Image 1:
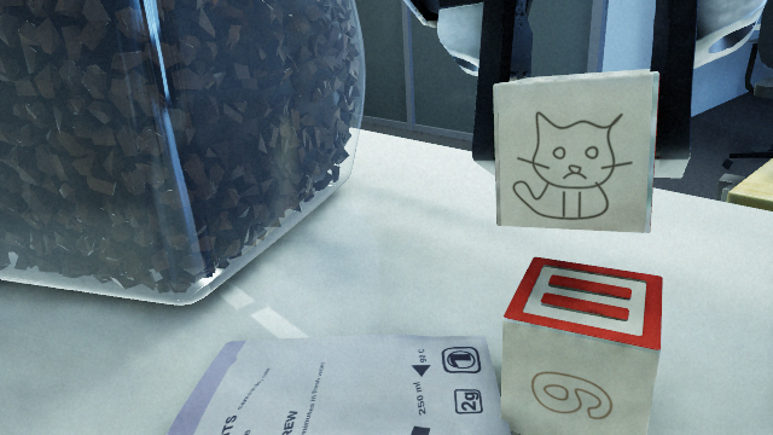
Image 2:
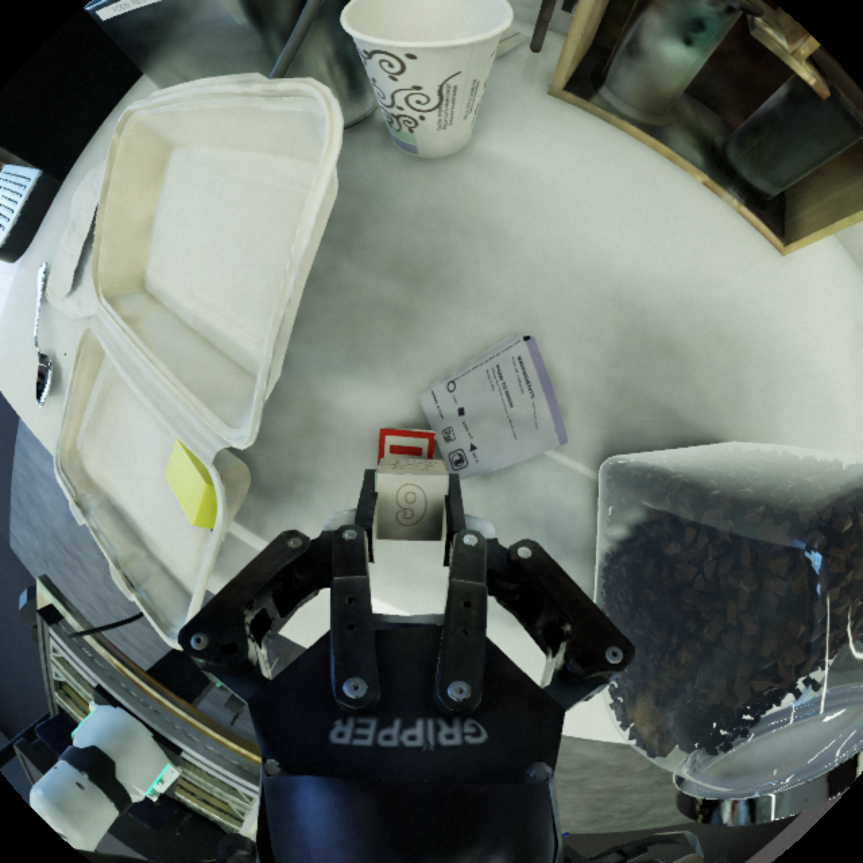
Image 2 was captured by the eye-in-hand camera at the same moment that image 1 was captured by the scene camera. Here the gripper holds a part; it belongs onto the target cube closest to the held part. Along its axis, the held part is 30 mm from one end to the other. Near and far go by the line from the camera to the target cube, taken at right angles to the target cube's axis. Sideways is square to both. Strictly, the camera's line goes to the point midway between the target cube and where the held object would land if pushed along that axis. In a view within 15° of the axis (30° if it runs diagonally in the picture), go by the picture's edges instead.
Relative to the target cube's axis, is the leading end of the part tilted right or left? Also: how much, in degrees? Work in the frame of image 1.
4° right

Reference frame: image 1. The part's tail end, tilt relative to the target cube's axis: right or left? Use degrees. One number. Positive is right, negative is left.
-4

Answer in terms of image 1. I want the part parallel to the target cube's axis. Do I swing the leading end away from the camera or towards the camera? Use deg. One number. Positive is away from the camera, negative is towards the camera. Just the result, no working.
5

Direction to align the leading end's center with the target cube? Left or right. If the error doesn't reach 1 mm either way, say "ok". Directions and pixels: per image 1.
Right

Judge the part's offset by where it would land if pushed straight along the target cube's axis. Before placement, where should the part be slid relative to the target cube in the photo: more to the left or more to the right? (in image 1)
It should be slid more to the right.

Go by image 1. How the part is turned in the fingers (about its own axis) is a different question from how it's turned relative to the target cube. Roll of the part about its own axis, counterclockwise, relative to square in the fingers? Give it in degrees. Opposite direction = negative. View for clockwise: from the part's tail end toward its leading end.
1

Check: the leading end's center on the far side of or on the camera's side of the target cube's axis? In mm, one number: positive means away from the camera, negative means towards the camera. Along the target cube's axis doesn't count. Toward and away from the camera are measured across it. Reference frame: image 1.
13.1

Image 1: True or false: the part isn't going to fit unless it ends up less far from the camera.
True
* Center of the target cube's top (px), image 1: [586, 294]
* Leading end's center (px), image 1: [576, 210]
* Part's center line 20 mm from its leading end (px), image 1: [577, 123]
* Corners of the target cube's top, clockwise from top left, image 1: [533, 254], [663, 274], [662, 349], [501, 316]
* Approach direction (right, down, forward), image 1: [0.06, 0.92, 0.38]
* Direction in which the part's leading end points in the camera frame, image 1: [0.08, 0.96, 0.27]
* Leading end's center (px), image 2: [411, 488]
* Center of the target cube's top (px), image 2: [405, 458]
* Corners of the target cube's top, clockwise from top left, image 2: [379, 427], [435, 432], [431, 489], [375, 484]
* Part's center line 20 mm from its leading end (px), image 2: [411, 500]
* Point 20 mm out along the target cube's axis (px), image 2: [401, 463]
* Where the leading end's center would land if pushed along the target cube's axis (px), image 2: [413, 483]
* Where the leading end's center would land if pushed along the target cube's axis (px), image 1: [571, 265]
